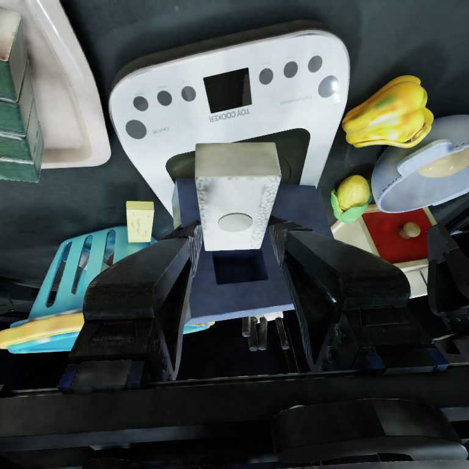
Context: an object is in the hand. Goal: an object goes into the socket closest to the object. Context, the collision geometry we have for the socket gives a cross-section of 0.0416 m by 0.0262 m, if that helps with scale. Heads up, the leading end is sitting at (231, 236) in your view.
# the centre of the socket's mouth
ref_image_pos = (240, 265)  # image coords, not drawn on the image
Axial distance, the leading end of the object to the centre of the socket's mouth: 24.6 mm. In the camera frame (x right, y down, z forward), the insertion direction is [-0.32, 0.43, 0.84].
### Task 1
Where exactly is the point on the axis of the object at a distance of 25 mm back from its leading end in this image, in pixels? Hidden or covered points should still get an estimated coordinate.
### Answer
(233, 216)

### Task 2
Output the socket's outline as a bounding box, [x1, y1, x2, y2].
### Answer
[211, 248, 268, 284]

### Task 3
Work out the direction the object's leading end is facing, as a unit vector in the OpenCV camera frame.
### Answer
[-0.04, 0.48, 0.88]

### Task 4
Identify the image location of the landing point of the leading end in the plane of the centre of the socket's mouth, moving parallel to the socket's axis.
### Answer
(221, 250)

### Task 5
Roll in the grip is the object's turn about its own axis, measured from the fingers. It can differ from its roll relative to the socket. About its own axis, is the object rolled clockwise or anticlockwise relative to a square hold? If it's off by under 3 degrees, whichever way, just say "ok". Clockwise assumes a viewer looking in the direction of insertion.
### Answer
ok

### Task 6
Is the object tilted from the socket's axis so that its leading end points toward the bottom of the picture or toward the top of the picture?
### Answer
down

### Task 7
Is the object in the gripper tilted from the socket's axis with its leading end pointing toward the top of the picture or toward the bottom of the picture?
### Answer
down

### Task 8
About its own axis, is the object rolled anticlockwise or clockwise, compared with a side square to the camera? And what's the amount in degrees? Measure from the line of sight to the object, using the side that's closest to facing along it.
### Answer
anticlockwise, 7 degrees

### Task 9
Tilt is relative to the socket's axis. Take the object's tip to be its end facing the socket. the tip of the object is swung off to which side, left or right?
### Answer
right

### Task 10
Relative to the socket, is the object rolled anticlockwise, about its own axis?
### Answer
no

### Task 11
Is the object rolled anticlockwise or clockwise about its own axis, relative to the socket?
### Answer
clockwise

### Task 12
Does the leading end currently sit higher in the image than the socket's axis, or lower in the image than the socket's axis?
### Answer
higher

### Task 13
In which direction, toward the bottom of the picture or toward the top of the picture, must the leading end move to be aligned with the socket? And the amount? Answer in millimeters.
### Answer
down, 10.4 mm
